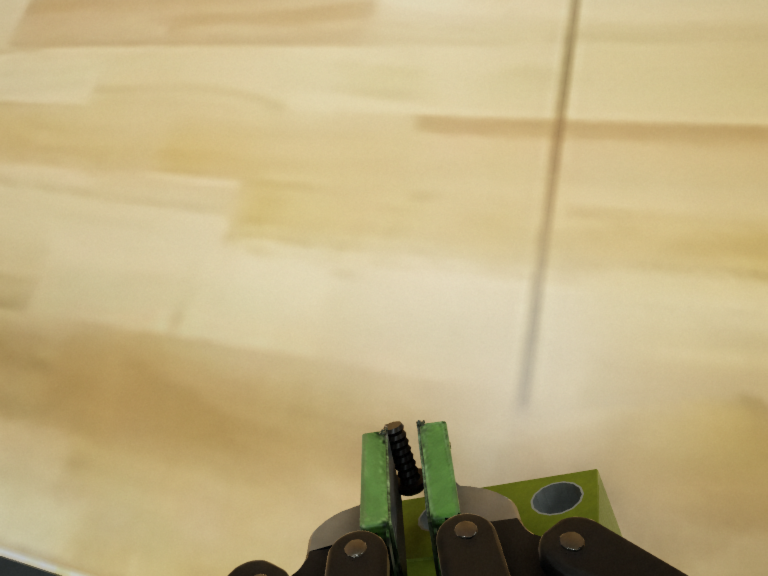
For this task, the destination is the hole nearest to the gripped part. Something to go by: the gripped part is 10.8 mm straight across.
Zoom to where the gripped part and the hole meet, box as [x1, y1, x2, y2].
[350, 366, 560, 576]
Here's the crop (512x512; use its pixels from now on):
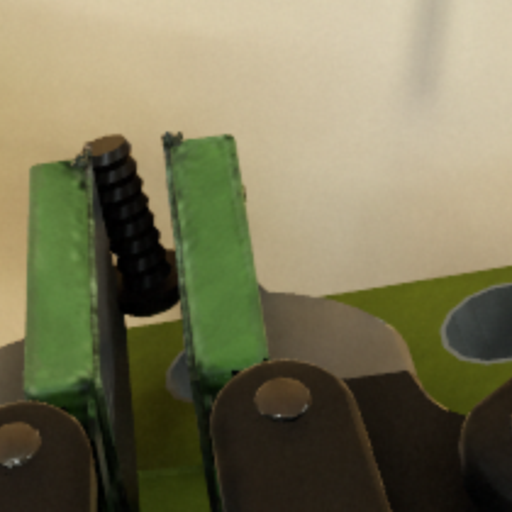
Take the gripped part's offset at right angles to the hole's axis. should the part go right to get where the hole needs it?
yes
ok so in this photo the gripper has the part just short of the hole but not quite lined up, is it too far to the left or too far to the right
too far to the left
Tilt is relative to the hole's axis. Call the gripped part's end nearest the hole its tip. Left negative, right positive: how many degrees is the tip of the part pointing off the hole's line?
-4.4°
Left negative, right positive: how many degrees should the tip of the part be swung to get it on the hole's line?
4.4°
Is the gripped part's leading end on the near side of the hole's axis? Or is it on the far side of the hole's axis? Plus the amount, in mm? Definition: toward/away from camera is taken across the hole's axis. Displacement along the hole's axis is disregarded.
3 mm to the near side
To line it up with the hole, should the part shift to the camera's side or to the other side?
the other side
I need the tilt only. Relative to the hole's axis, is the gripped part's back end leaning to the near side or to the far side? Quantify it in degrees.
0.3° to the far side
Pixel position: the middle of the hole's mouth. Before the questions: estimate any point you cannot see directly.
[221, 362]
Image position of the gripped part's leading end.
[155, 302]
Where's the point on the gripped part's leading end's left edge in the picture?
[115, 317]
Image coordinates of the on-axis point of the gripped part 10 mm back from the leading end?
[128, 222]
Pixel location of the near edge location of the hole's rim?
[234, 391]
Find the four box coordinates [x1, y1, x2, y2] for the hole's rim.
[170, 327, 272, 400]
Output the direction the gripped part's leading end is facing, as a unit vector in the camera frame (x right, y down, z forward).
[0.31, 0.94, 0.14]
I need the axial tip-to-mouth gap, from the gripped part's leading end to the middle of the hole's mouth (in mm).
12
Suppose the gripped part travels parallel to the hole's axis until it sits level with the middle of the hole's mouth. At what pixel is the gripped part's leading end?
[193, 390]
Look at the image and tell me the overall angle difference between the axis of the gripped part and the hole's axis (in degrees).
4.4
